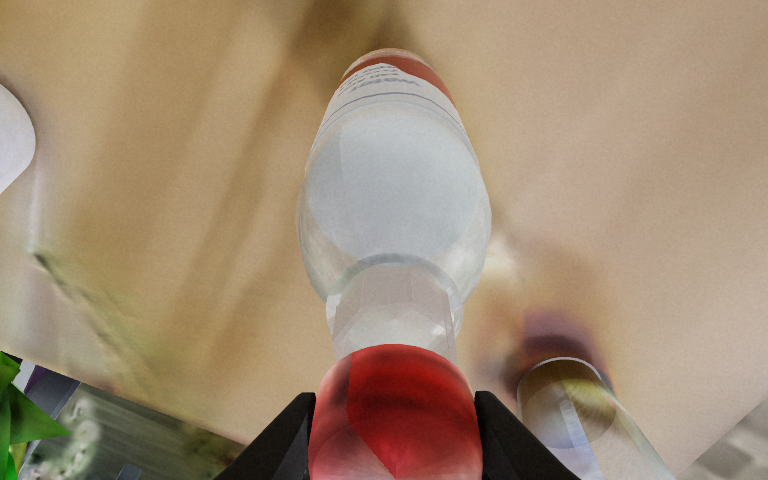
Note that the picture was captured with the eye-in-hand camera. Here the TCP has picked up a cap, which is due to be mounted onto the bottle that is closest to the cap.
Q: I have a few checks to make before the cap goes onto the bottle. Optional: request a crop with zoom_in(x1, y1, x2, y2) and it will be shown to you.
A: zoom_in(250, 220, 510, 480)
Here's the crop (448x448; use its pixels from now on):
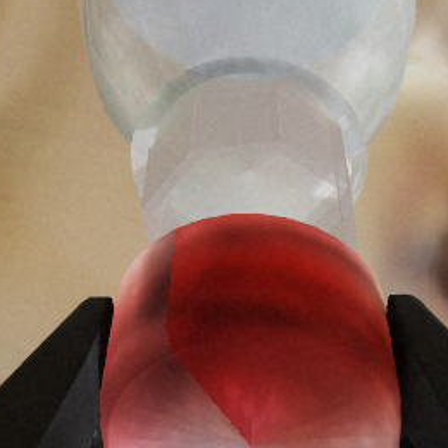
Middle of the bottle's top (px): (249, 231)
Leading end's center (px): (250, 323)
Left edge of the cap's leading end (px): (111, 325)
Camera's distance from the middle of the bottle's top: 12.1 cm
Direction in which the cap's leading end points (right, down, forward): [0.01, -0.46, 0.89]
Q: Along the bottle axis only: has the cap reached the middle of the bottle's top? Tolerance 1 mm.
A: No
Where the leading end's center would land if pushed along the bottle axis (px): (249, 277)
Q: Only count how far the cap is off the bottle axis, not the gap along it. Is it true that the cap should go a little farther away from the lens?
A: No
